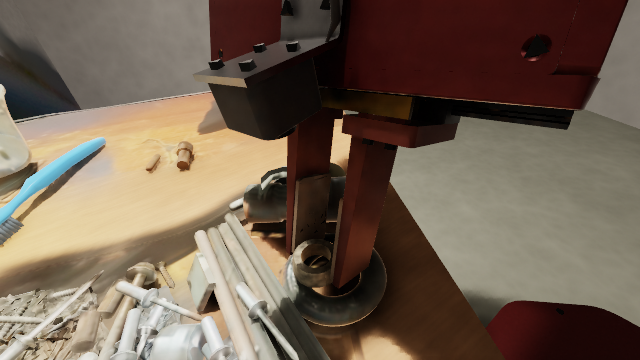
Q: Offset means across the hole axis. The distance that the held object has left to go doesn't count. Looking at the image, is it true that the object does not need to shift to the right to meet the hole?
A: No

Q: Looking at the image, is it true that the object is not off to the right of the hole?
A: Yes

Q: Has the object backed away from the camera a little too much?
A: No

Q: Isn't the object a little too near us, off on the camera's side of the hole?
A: Yes

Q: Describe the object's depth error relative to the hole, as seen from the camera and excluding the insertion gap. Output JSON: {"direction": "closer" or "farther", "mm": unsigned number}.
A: {"direction": "closer", "mm": 1.2}

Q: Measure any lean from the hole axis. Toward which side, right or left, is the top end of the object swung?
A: right
